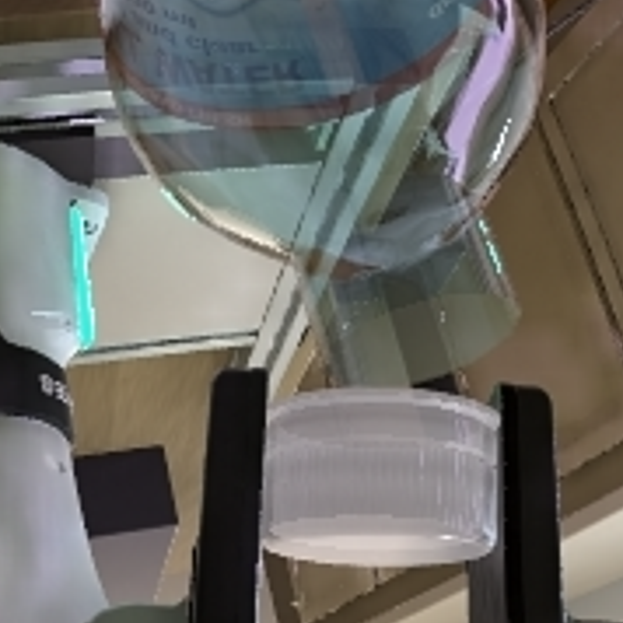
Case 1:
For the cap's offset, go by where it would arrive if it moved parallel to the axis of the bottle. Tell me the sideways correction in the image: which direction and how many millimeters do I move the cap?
Right, 7 mm

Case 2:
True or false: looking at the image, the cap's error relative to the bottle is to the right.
False

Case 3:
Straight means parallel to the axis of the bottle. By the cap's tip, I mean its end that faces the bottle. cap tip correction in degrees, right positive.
-16

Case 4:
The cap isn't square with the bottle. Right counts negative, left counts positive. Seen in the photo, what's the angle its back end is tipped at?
16°

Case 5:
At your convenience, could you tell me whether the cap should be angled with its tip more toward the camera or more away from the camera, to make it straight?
Away
